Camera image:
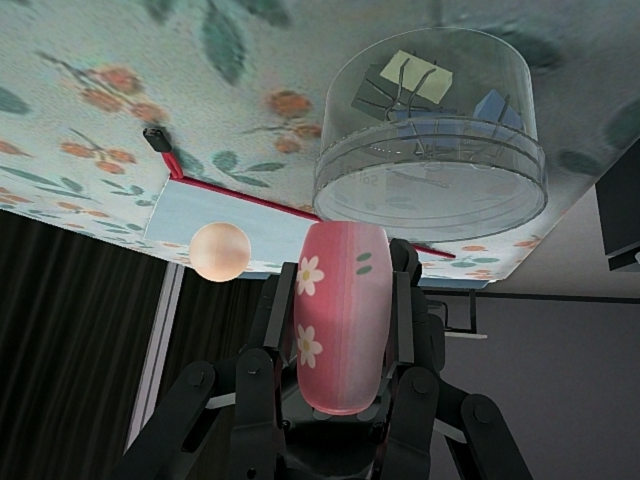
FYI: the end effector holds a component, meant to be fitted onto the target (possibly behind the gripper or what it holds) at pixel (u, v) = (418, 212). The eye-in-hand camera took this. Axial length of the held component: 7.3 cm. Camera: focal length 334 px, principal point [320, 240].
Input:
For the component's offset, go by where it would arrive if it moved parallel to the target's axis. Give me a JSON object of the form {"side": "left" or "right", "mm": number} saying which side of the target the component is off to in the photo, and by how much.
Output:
{"side": "left", "mm": 30}
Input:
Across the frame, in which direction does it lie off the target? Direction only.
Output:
left
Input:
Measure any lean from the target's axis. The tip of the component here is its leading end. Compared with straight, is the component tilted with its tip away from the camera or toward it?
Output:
It's tilted with its tip toward the camera.
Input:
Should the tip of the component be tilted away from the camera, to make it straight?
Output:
Yes
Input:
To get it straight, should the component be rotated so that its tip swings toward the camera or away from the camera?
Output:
Away from the camera
